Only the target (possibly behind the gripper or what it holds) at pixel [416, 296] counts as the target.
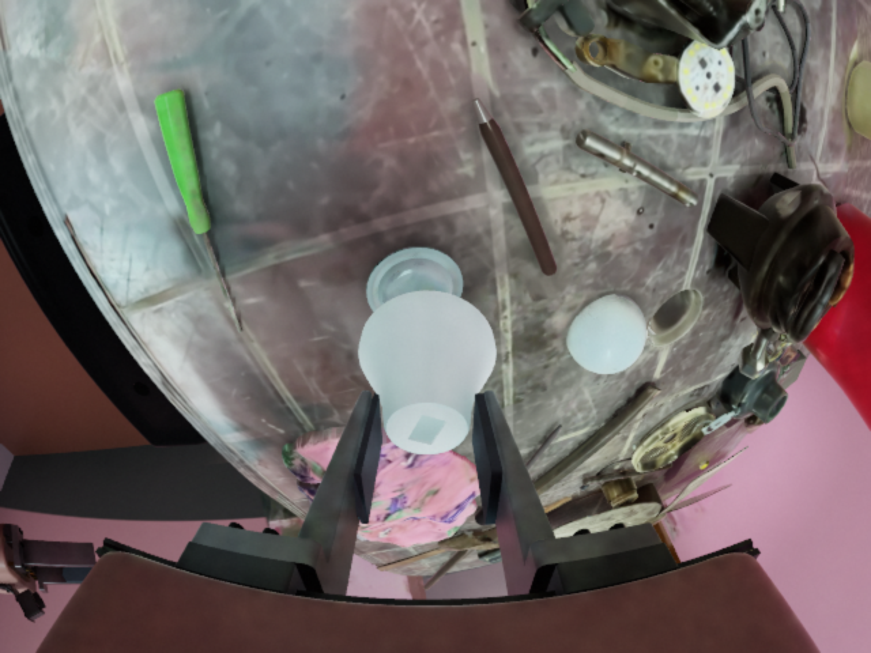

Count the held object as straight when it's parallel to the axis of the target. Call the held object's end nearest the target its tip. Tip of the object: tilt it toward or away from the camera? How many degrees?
Toward, 7.4°

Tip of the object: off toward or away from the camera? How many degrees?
Away, 7.4°

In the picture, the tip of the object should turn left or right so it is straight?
left

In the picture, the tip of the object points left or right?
right

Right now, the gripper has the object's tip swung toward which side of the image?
Right
